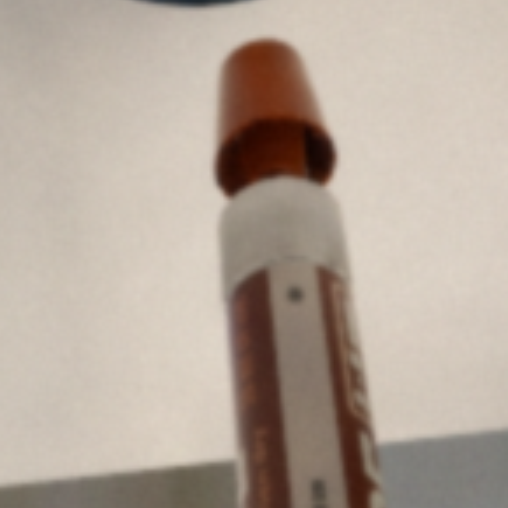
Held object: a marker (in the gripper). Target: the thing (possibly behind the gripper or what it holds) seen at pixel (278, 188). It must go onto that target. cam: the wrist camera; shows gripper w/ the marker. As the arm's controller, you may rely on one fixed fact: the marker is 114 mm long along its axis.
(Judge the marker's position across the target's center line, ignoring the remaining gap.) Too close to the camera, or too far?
Too close.
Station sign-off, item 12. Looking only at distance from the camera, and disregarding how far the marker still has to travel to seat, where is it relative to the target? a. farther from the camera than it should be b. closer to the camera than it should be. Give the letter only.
b
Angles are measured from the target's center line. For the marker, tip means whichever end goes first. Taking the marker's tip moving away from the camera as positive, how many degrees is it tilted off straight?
-2°
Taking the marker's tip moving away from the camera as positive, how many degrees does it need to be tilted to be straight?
2°
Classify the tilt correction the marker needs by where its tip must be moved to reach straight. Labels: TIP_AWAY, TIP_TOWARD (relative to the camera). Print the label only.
TIP_AWAY
